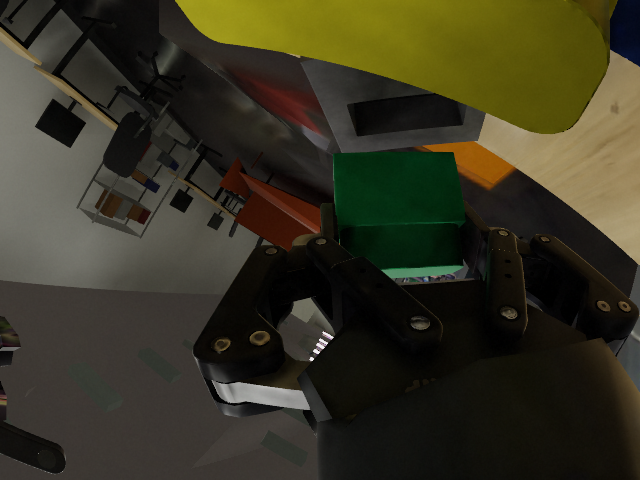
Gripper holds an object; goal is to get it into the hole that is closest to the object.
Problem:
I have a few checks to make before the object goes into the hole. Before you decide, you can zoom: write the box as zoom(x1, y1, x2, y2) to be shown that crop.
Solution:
zoom(280, 80, 550, 350)
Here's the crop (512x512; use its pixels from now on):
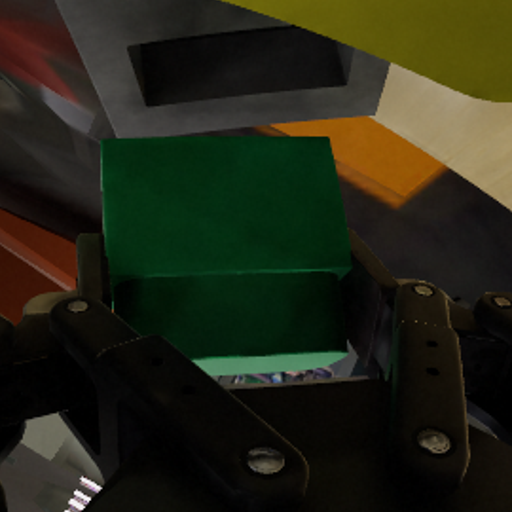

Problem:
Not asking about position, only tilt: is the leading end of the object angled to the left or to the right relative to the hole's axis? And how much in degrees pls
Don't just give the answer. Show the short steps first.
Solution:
Leading end at (210, 163)
50 mm back along its center line: (229, 335)
If it were straight, that would be at (228, 335)
The difference has a component of 1.6 px to the right
At about 3.81 px/mm, that's 1.6 / 3.81 = 0.4 mm
Its rear end leans asin(0.4 / 50) = 0° that way
Answer: 0 deg

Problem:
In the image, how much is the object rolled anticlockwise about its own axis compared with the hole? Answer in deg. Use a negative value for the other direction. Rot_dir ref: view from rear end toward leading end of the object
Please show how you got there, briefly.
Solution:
Across its leading end, its midline runs from (100, 166) to (314, 162)
Matched to the hole, that would run from (103, 177) to (318, 151)
So it's rolled about 13° clockwise
Answer: -13

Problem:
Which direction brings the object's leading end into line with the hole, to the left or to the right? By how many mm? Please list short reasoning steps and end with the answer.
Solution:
Leading end at (210, 163), hole at (245, 64)
Gap along the axis ≈ 27.0 mm
Pushed straight in, it lands at (200, 85)
Its miss has a component of 47.9 px to the left
Scale that way ≈ 3.33 px/mm
Offset = 47.9 / 3.33 = 14.4 mm
Answer: 14.4 mm right

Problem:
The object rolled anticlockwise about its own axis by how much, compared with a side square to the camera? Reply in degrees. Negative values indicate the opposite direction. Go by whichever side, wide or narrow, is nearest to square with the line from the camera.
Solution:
-12

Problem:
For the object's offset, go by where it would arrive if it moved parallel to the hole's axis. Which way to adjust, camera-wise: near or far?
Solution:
Near.

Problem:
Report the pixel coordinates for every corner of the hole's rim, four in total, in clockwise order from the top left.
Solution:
(125, 46), (359, 20), (347, 85), (146, 107)

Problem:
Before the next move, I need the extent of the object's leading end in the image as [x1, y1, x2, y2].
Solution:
[100, 136, 330, 190]

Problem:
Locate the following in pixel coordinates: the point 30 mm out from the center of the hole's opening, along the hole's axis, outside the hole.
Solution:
(261, 154)
